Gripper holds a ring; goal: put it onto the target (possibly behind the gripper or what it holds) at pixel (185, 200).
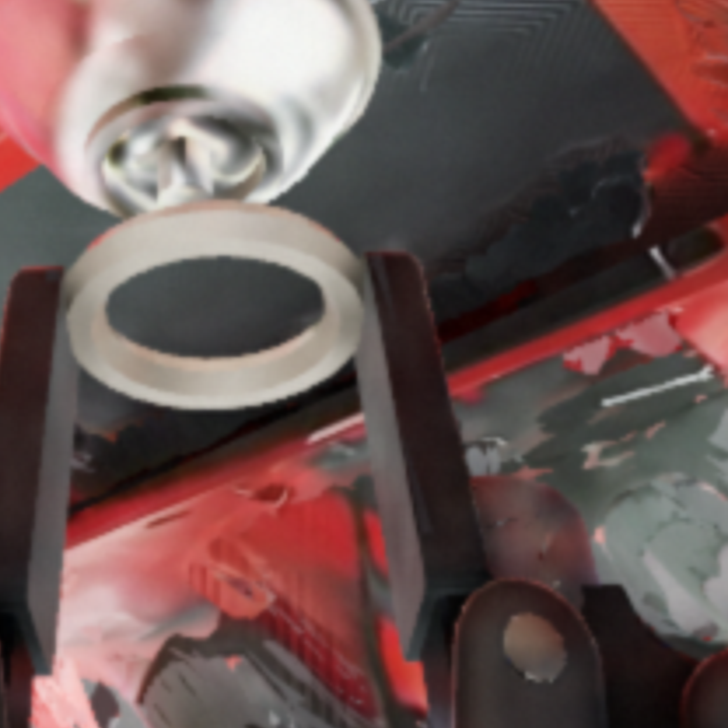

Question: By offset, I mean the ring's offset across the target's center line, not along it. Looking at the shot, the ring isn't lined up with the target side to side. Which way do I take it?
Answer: Left
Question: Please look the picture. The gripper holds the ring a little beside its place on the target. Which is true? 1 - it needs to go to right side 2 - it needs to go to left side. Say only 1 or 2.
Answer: 2
